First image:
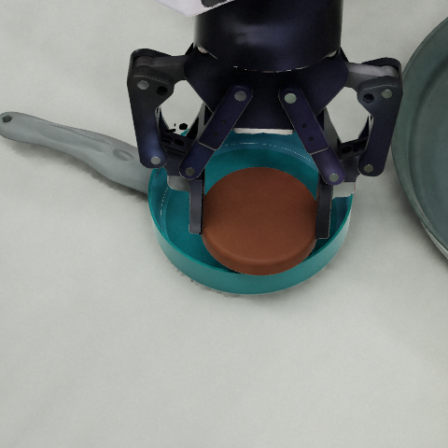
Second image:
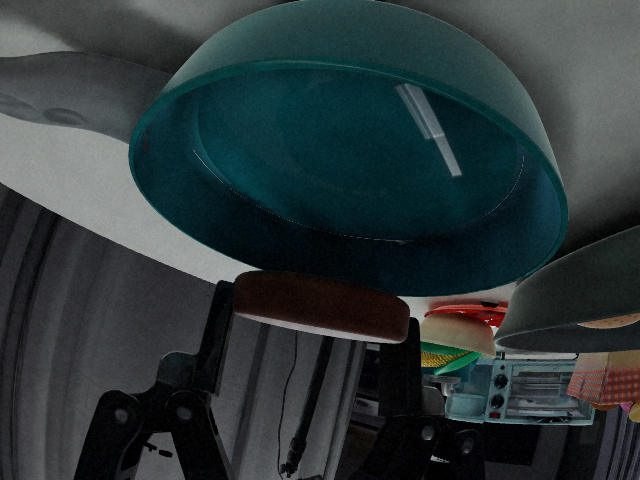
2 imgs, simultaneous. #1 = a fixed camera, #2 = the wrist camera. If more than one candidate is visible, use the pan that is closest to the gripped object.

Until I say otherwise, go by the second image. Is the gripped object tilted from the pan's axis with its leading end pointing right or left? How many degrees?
left, 1°

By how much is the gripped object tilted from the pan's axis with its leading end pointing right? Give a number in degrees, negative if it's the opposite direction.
-1

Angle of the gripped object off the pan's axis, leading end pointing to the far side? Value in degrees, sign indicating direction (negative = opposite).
0

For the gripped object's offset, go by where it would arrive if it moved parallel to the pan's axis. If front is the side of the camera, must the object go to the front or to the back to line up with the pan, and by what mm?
To the front, 32.5 mm.

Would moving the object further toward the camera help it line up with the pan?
Yes
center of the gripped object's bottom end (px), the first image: [260, 227]
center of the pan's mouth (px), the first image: [250, 189]
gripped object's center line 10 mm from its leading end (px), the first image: [260, 217]
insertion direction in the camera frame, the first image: [-0.02, 0.64, 0.77]
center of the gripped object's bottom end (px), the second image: [324, 294]
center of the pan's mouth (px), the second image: [336, 245]
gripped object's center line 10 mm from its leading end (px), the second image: [319, 321]
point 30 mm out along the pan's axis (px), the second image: [313, 358]
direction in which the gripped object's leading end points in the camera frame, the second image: [0.18, -0.93, 0.34]
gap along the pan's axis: 8.1 mm
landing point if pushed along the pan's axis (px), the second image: [328, 274]
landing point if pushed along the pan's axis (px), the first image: [260, 236]
